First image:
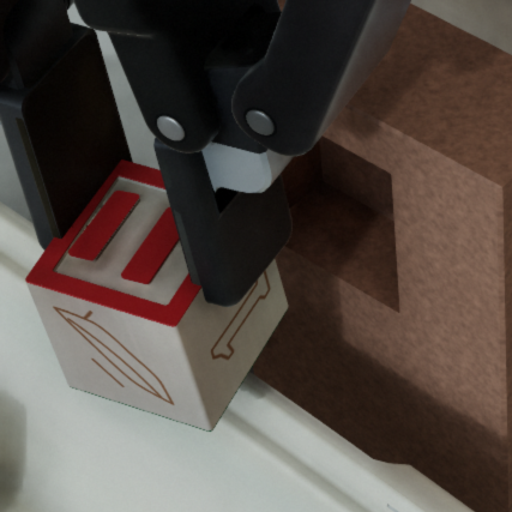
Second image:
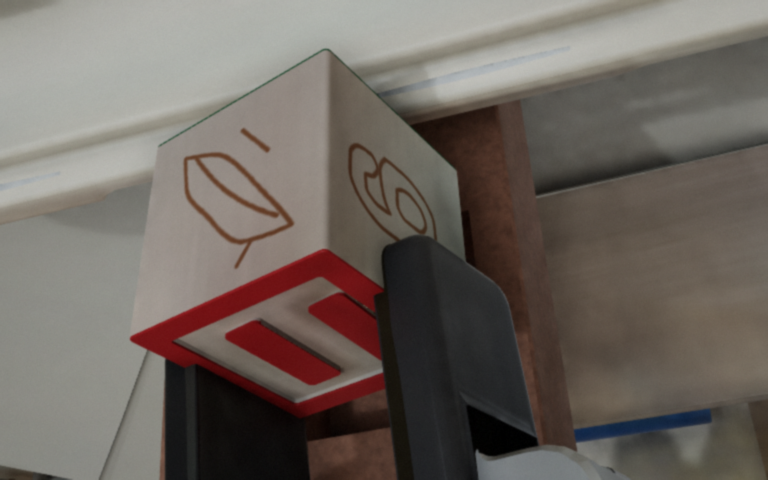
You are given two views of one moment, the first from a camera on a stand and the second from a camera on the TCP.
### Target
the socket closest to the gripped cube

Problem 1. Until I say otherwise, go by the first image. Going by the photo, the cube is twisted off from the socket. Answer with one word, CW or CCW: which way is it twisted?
CCW
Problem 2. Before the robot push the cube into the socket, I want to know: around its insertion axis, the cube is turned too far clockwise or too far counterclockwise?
Too far counterclockwise
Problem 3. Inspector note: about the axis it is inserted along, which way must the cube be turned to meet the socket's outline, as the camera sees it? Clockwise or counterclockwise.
clockwise
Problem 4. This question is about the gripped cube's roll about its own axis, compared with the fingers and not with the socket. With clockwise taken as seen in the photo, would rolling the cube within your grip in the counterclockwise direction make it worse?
No
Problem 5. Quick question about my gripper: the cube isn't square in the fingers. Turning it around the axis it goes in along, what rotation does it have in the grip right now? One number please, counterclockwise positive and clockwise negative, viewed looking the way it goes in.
-2°
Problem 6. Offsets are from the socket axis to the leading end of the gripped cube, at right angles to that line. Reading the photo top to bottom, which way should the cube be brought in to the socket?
Toward the bottom
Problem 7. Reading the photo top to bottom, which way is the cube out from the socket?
Toward the top
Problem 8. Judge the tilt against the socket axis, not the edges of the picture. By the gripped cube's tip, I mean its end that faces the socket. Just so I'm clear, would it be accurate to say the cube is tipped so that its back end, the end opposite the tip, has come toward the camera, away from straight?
Yes
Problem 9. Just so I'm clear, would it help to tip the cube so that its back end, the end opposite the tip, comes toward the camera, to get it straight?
No
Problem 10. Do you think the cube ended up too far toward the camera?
No
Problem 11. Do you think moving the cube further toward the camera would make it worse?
No
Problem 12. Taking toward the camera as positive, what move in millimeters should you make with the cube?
0.9 mm
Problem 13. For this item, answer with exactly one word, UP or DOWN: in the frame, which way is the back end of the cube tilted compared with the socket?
DOWN
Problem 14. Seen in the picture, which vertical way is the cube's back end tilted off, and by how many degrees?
Down, 16°
